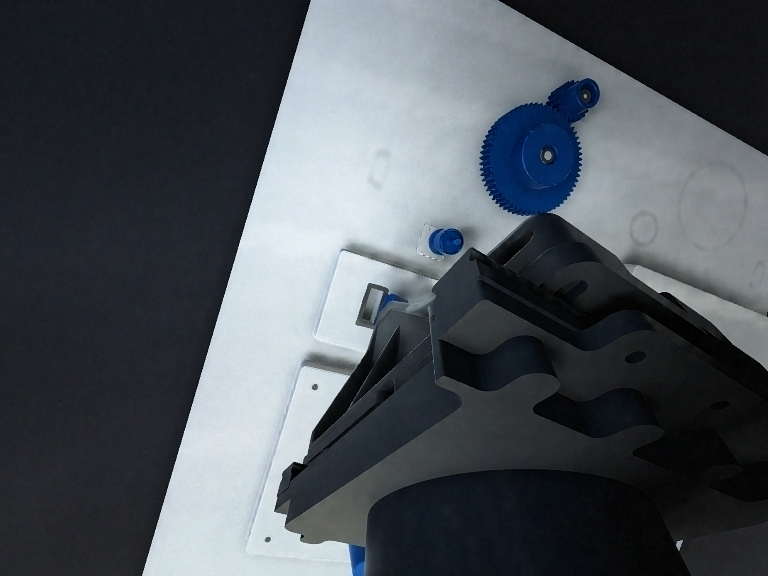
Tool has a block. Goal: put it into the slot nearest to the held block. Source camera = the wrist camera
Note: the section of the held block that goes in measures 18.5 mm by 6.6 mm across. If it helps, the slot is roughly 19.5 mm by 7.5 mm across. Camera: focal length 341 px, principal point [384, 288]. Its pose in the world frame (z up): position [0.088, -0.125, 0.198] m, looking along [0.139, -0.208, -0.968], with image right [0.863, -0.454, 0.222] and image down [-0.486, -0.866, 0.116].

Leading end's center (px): [385, 311]
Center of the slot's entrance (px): [372, 306]
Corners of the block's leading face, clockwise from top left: [386, 293], [397, 298], [383, 328], [372, 324]
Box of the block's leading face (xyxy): [372, 293, 397, 328]
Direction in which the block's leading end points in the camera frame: [-0.29, -0.14, 0.95]
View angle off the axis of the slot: 15°
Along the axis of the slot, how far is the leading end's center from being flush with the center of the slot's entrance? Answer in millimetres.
Unclear when looking along the axis: probably 0 to 4 mm. A look from the side would settle it.
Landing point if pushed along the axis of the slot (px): [384, 310]
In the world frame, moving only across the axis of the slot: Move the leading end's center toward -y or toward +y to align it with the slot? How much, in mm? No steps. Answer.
+y, 5.6 mm
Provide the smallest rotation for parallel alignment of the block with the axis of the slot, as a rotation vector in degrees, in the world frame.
[-3, -3, 0]
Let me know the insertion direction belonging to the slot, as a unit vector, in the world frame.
[0.00, 0.00, -1.00]
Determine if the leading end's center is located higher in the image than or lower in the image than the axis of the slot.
Lower
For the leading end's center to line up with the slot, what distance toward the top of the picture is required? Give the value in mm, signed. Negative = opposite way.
2.7
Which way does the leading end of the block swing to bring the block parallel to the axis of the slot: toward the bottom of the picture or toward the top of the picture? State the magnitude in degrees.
Hard to tell from this view: probably between 13° up and 15° down. A closer look or another angle would help.
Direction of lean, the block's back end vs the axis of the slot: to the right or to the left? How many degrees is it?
Hard to tell from this view: somewhere between 18° left and 10° right. I'd look again from closer, or from another side.
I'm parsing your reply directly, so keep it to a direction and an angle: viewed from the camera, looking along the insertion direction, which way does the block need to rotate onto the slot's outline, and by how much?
counterclockwise 7°
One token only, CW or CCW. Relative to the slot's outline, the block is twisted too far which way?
CW
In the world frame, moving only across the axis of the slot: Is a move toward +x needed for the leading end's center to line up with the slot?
No
